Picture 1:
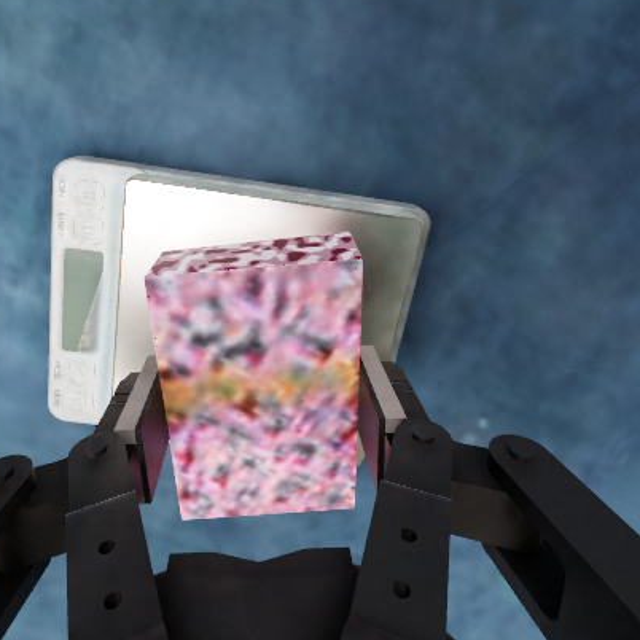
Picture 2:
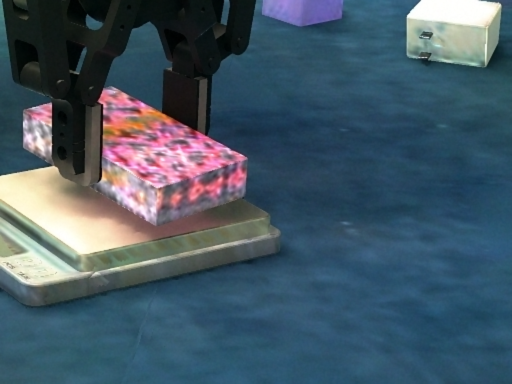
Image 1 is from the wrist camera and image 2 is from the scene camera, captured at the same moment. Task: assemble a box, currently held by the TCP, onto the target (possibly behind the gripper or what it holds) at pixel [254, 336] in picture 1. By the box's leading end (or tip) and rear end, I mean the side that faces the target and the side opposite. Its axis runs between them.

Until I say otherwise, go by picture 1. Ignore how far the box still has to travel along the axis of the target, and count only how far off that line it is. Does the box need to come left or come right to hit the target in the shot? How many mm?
Left, 2.5 mm
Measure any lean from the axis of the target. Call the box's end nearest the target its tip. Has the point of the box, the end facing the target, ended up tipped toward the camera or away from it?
Toward the camera
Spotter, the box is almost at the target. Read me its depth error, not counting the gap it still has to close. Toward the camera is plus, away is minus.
-3.9 mm
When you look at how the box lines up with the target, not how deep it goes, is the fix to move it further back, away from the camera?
No
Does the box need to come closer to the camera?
Yes.
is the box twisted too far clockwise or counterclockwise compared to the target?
counterclockwise
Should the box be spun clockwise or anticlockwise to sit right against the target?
clockwise
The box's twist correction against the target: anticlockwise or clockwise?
The twist correction is clockwise.
